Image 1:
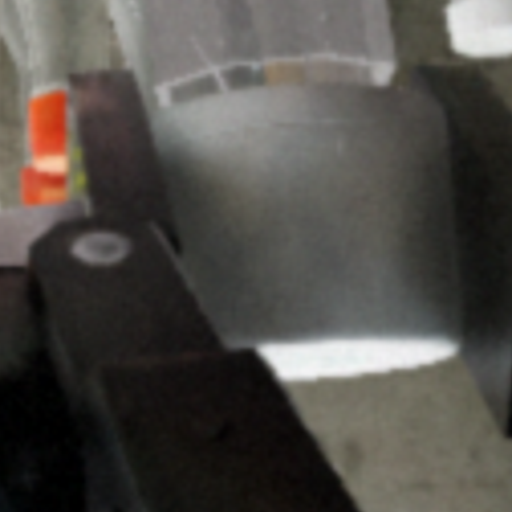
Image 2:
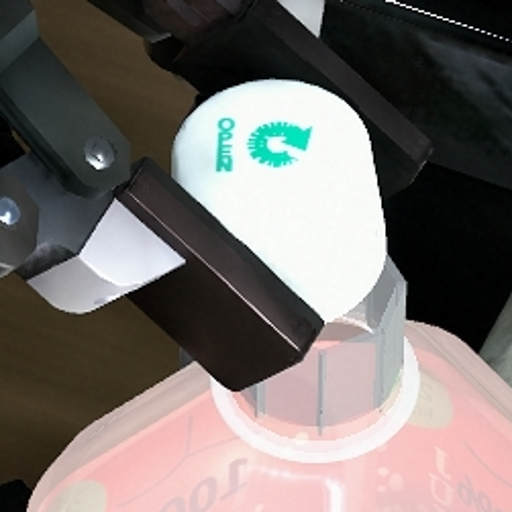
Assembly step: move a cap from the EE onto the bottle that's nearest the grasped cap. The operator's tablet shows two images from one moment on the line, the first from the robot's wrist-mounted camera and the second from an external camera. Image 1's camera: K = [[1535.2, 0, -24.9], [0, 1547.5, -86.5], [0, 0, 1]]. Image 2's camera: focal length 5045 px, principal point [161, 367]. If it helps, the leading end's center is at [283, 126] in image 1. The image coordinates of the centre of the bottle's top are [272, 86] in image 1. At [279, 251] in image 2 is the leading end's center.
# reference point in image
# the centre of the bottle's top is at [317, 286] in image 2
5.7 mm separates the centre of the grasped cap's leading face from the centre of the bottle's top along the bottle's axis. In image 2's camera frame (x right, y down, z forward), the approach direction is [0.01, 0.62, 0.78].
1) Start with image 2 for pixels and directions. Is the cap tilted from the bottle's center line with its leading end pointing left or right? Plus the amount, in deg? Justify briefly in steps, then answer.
Leading end at [279, 251]
20 mm back along its center line: [272, 164]
If it were straight, that would be at [280, 164]
The difference has a component of 9.0 px left
At about 6.73 px/mm, that's 9.0 / 6.73 = 1.3 mm
Its back end leans asin(1.3 / 20) = 4° that way, so its leading end points right
So: Right, 4°
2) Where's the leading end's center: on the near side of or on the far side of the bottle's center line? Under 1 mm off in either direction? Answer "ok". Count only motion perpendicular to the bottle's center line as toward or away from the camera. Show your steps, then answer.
Image 2: leading end at [279, 251], bottle at [317, 286]
Image 1: leading end at [283, 126], bottle at [272, 86]
Let g be the gap along the axis, d the offset away from image 2's camera, and s the offset to the right in image 2
s ≈ -5.9 mm
In image 2 it looks 5.3 mm out along the axis: 0.64 g + 0.77 d = 5.3
In image 1 it looks 4.2 mm out along the axis: 0.98 g - 0.06 d + 0.21 s = 4.2
Solving: g = 5.7 mm, d = 2.2 mm
So: Far side
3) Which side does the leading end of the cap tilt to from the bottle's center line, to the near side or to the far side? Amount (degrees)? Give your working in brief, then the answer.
If it were straight, the cap would be seen about 40° from end-on
It's seen about 40° from end-on
Its back end leans 40 - 40 = 0°
So: 0°
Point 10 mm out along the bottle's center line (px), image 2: [318, 244]
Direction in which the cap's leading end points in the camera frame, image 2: [0.07, 0.63, 0.78]
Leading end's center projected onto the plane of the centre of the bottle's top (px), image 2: [279, 275]
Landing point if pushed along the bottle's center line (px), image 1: [276, 73]
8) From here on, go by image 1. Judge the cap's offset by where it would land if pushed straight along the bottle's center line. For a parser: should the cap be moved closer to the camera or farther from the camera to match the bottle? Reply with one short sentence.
It should be moved farther from the camera.
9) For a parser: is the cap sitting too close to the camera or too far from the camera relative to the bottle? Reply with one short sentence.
It is too close to the camera.
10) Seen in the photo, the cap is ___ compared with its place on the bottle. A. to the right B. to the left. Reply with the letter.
A
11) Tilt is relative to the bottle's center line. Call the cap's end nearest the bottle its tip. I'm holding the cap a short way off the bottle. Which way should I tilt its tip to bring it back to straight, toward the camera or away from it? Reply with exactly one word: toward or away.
toward
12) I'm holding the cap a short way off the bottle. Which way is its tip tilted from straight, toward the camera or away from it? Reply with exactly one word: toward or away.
away
